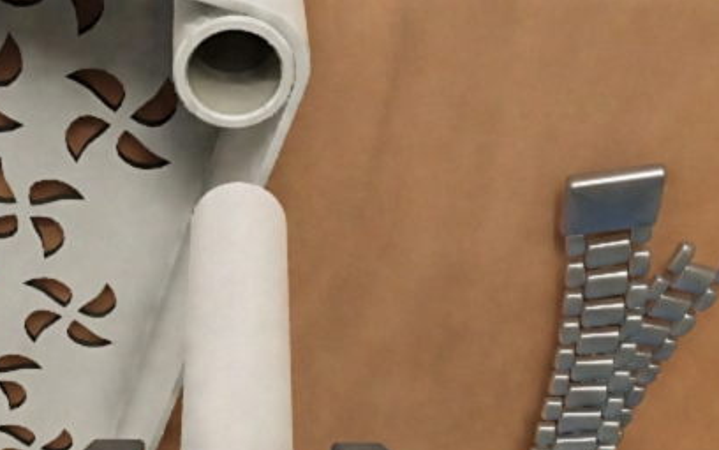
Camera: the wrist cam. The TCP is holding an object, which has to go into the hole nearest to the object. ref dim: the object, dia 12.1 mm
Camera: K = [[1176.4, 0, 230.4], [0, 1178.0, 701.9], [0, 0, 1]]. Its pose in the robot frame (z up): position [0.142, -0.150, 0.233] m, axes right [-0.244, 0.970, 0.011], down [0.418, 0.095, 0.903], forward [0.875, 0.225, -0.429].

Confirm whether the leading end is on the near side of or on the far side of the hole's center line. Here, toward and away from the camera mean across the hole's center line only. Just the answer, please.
Far side

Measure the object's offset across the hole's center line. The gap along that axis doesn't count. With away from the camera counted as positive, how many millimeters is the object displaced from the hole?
5.8 mm

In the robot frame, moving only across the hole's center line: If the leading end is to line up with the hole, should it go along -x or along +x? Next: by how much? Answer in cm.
0.55 cm -x

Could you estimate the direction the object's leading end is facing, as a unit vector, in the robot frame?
[0.14, 0.06, -0.99]

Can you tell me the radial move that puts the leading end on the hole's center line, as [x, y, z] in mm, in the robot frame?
[-5.5, -1.7, 0.0]

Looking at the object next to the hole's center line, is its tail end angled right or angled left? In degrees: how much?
1 degree left

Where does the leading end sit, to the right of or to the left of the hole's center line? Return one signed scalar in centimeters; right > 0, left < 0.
0.02

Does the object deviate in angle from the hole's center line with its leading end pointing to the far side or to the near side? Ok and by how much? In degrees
9 degrees to the far side

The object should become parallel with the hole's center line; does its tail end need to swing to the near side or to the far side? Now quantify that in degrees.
9 degrees to the far side

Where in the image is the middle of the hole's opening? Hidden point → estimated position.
(234, 76)

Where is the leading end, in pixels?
(238, 225)

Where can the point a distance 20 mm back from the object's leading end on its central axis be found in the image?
(237, 326)

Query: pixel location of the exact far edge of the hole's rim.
(235, 117)

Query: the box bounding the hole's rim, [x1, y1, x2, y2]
[188, 32, 281, 117]

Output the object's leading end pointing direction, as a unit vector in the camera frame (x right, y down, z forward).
[0.01, -0.83, 0.56]

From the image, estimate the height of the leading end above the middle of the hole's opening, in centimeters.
2.04

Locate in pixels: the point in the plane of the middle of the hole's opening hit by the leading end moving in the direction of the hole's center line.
(236, 114)
